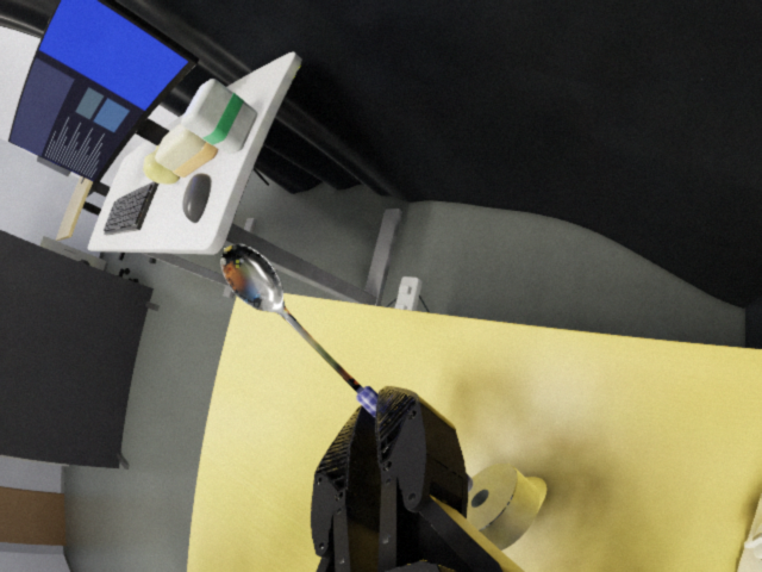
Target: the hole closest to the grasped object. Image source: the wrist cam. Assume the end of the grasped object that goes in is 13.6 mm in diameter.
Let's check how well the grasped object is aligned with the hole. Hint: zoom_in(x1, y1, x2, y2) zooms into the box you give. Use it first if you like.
zoom_in(430, 450, 550, 570)
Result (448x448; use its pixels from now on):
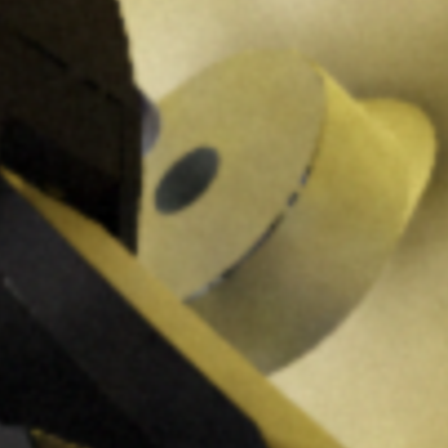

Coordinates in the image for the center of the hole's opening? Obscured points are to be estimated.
(186, 179)

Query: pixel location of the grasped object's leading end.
(143, 145)

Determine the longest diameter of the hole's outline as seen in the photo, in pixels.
86

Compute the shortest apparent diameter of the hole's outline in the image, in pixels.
43

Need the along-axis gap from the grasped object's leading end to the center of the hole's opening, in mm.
7.9

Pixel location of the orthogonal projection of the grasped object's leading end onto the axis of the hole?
(157, 155)

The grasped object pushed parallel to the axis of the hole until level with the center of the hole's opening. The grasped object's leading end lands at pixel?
(172, 169)

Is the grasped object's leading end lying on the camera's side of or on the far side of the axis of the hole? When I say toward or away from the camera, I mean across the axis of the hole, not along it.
far side

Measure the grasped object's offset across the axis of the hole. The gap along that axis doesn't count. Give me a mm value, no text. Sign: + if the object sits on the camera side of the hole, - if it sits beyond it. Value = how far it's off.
-6.0

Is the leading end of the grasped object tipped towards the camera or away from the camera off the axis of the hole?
away

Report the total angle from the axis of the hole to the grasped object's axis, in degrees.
8.0
